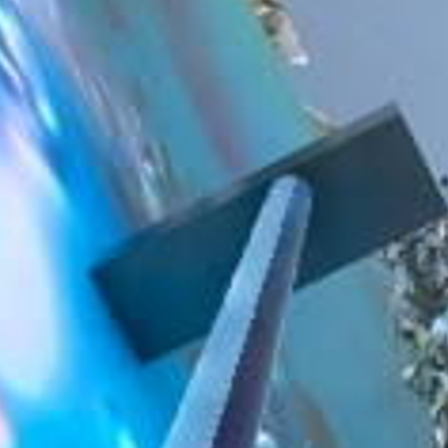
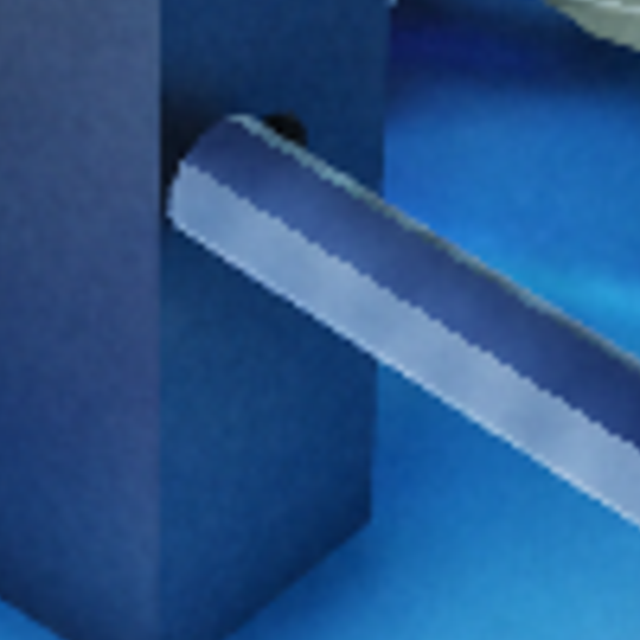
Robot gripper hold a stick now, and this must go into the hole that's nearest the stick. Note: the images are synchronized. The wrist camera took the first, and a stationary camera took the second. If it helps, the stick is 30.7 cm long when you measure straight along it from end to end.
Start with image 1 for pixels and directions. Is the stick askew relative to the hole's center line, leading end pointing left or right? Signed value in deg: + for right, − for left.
2
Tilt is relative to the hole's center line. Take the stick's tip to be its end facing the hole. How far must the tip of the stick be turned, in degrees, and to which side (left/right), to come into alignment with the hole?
2 degrees, left
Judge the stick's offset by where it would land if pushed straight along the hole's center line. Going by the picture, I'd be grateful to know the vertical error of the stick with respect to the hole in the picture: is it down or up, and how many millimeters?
Up, 7.5 mm
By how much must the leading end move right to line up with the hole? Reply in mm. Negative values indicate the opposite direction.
-1.9
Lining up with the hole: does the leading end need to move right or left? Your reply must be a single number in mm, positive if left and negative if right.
1.9
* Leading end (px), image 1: (290, 196)
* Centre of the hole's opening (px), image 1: (283, 225)
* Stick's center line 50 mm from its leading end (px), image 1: (273, 250)
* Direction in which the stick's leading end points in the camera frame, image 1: [0.07, -0.22, 0.97]
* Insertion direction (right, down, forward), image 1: [0.03, -0.21, 0.98]
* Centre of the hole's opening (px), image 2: (255, 182)
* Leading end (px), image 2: (212, 171)
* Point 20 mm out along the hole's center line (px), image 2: (448, 295)
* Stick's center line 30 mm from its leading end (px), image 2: (506, 357)
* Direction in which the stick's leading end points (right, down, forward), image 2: [-0.76, -0.44, 0.47]
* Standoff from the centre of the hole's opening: 0.5 mm
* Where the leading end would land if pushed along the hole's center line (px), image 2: (207, 168)
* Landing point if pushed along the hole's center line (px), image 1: (290, 195)
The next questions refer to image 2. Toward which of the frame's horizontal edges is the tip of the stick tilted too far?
Toward the top edge
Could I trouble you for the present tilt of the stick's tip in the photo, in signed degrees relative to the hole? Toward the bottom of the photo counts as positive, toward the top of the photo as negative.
-2°
